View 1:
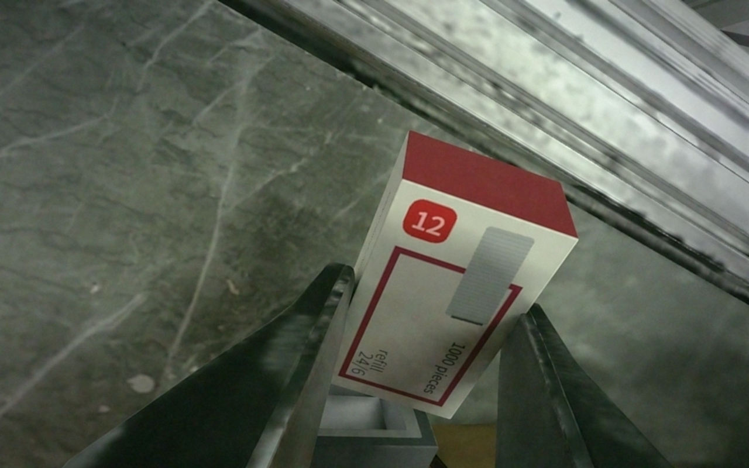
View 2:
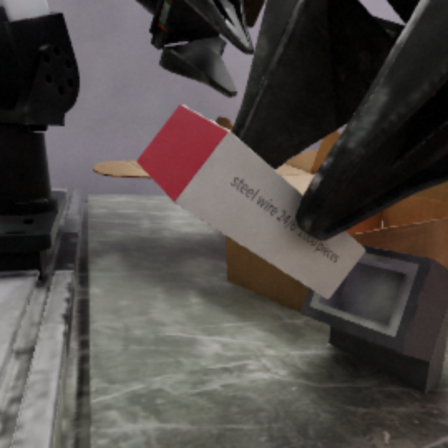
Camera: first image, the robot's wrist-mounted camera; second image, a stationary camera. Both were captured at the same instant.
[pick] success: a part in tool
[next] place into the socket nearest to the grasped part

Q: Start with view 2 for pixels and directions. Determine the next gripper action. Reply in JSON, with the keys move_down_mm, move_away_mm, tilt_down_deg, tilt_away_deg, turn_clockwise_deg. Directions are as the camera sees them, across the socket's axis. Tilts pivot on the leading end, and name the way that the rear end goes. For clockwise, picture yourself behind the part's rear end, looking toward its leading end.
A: {"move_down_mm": 5.4, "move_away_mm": -9.0, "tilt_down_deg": 8, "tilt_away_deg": 0, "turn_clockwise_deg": -17}
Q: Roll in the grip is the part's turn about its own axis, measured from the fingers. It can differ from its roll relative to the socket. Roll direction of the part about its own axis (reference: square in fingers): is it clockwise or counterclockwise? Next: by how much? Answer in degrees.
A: Counterclockwise, 1°
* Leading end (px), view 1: (389, 367)
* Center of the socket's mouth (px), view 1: (340, 396)
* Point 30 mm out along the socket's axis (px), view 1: (367, 326)
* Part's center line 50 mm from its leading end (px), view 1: (456, 241)
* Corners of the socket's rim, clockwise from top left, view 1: (276, 364), (389, 371), (407, 430), (280, 427)
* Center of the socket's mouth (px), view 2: (360, 286)
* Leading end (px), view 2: (319, 253)
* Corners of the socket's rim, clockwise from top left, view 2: (336, 252), (407, 268), (388, 327), (318, 302)
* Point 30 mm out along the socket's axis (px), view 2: (311, 265)
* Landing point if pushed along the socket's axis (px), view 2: (350, 268)
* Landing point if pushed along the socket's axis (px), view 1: (369, 414)
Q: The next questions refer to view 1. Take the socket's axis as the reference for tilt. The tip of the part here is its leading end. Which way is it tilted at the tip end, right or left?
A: left
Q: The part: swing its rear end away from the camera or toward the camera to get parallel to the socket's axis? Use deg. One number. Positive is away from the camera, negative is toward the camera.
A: 7
